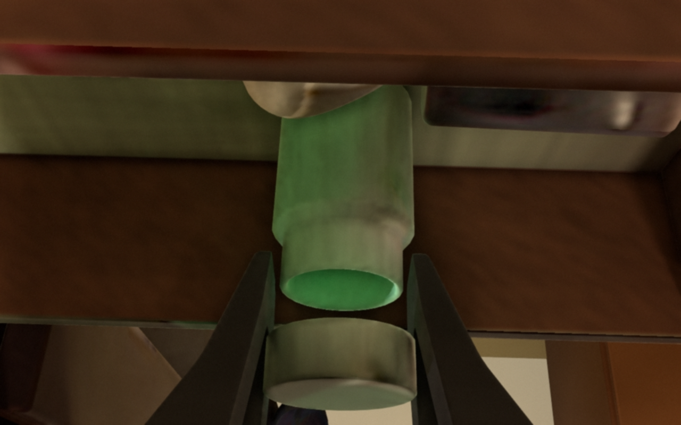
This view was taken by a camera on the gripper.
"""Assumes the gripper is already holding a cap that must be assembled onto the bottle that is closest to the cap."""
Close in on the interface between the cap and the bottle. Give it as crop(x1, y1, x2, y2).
crop(220, 160, 480, 420)
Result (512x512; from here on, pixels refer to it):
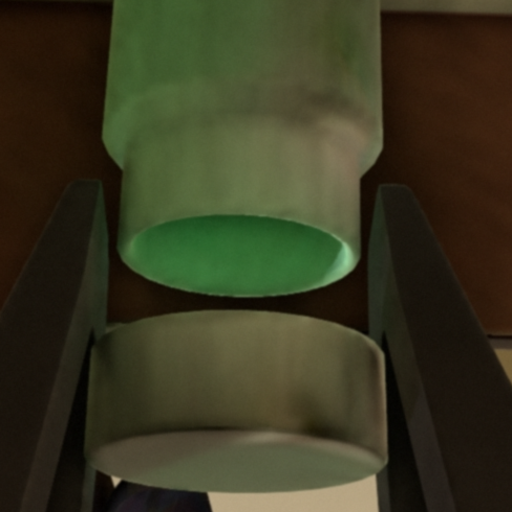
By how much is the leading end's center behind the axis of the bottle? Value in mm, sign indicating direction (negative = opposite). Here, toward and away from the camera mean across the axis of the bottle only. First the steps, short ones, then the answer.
Leading end at (237, 354), bottle at (238, 257)
Gap along the axis ≈ 9.3 mm
Pushed straight on, it lands at (240, 268)
Its miss has a component of 10.0 px away from the viewer
Scale that way ≈ 3.45 px/mm
Offset = 10.0 / 3.45 = 2.9 mm
Answer: 2.9
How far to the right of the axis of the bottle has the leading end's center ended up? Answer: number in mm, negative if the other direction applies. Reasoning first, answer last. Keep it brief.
Leading end at (237, 354), bottle at (238, 257)
Gap along the axis ≈ 9.3 mm
Pushed straight on, it lands at (240, 268)
Its miss has a component of 2.0 px to the right
Scale that way ≈ 9.71 px/mm
Offset = 2.0 / 9.71 = 0.2 mm
Answer: 0.2
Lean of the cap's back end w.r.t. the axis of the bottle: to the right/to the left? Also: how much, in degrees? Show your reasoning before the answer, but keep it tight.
Leading end at (237, 354)
10 mm back along its center line: (235, 454)
If it were straight, that would be at (234, 454)
The difference has a component of 1.3 px to the right
At about 10.28 px/mm, that's 1.3 / 10.28 = 0.1 mm
Its back end leans asin(0.1 / 10) = 1° that way, so its leading end points to the left
Answer: right, 1°
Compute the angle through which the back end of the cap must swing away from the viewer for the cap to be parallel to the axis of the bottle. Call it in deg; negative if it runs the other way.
0
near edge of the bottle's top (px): (240, 209)
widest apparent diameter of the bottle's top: 244 px
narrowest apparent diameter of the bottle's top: 87 px
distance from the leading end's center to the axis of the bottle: 2.9 mm
